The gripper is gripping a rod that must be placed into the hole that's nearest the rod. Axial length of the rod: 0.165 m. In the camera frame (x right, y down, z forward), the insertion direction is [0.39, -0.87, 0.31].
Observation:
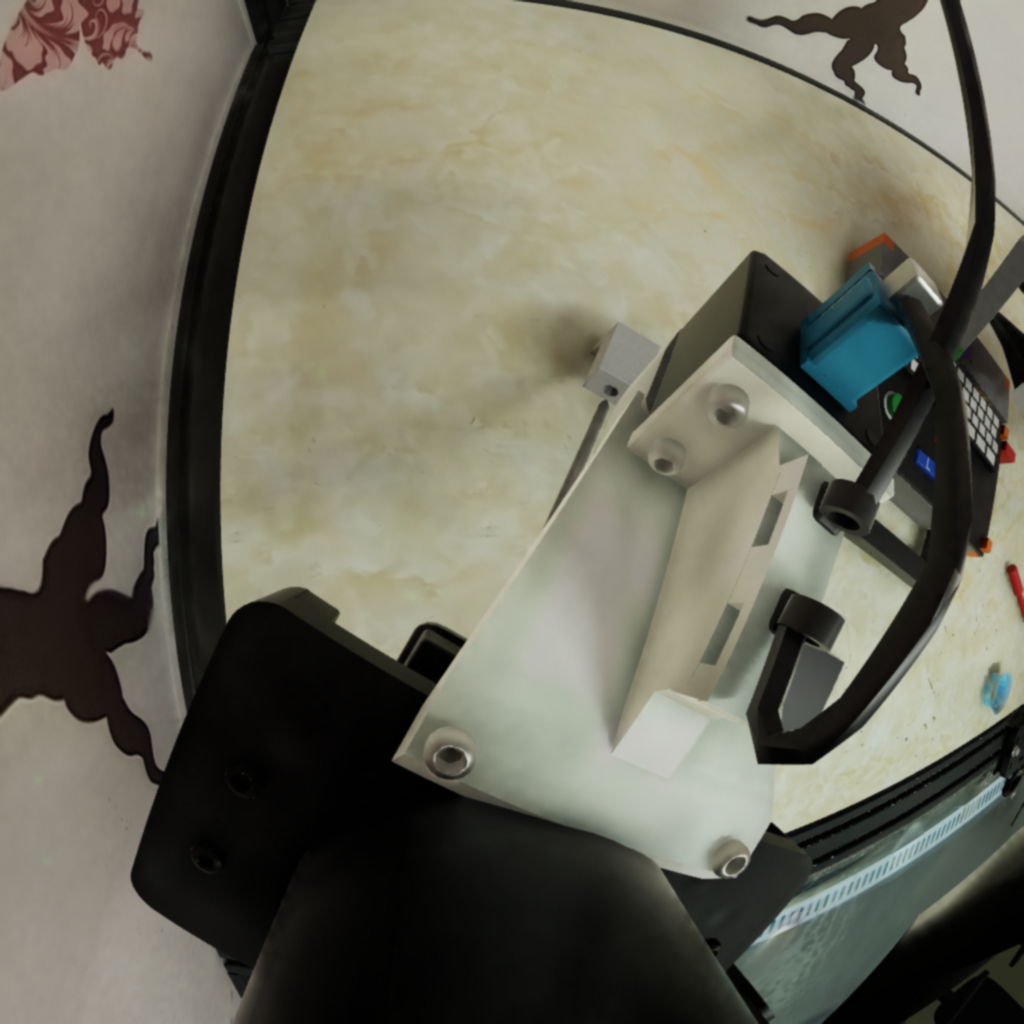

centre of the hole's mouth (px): [609, 390]
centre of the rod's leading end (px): [606, 401]
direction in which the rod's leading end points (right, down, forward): [0.38, -0.73, 0.56]
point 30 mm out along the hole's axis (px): [590, 439]
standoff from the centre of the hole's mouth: 5.0 mm
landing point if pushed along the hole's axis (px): [609, 393]
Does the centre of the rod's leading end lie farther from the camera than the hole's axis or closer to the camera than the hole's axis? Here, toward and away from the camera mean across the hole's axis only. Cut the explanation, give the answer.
farther
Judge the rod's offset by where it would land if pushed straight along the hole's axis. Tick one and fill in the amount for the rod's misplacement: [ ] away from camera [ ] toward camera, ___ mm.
Away from camera, 2.3 mm
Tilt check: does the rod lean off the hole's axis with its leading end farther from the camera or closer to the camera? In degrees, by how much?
16° farther
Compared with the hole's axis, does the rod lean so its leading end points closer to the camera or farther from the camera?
farther
